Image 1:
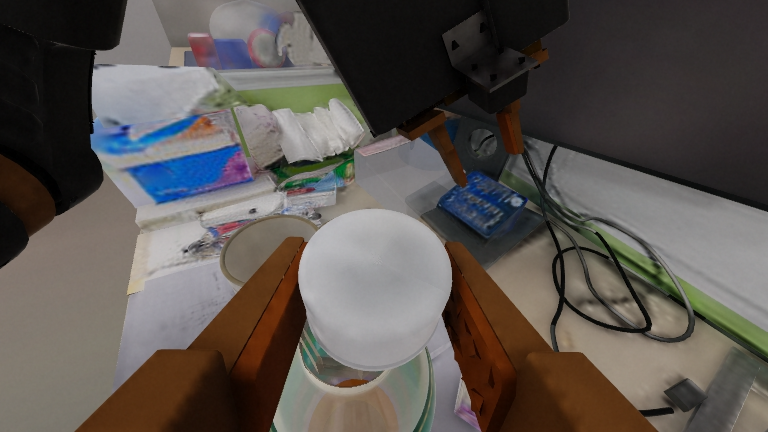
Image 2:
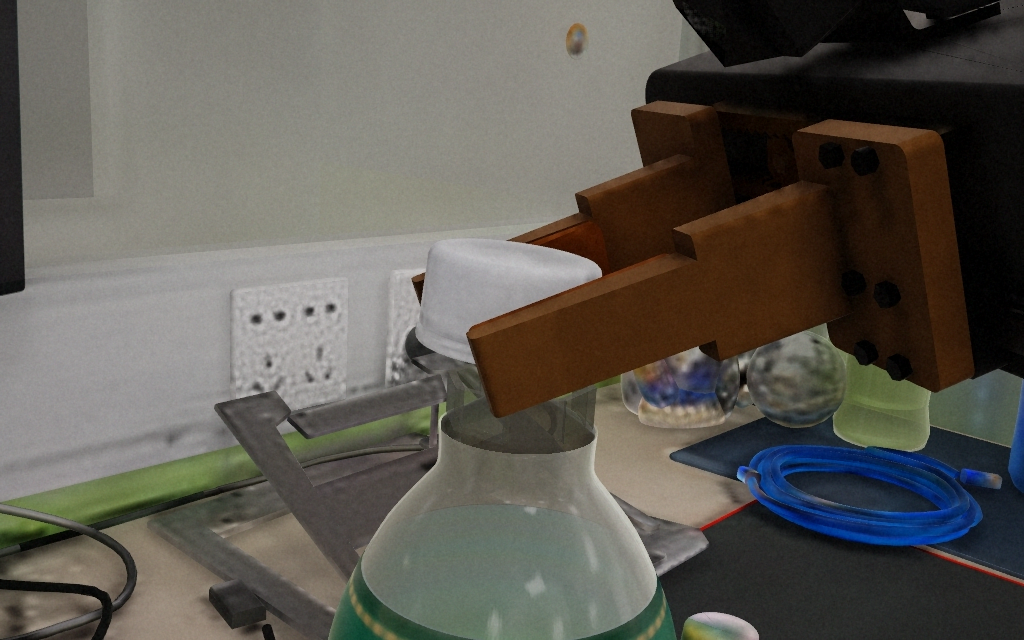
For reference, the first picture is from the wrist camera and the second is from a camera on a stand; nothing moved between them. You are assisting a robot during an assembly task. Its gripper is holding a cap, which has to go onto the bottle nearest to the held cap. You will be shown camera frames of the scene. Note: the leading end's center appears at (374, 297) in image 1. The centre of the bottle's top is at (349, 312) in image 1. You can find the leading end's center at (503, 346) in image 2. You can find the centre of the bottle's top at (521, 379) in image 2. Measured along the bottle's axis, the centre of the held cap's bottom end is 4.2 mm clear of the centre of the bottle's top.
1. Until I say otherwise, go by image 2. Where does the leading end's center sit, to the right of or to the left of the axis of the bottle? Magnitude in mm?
3.3 mm left
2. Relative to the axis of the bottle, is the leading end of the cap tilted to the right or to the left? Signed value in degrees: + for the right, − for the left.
-4
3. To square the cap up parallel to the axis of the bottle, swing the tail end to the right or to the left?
Left
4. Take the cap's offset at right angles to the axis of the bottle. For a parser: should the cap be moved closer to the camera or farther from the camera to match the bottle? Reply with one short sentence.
It should be moved closer to the camera.
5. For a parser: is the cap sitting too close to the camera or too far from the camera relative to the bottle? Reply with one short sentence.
It is too far from the camera.
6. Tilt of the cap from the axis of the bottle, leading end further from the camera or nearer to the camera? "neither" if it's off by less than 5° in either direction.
neither
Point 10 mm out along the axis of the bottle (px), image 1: (348, 289)
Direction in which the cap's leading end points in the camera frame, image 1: [-0.06, 0.69, 0.72]
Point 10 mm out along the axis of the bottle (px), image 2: (525, 320)
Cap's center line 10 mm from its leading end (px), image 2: (511, 288)
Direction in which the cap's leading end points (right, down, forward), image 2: [-0.13, 0.97, 0.22]
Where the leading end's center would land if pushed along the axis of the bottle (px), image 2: (502, 369)
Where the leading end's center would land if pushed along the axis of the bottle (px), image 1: (373, 306)
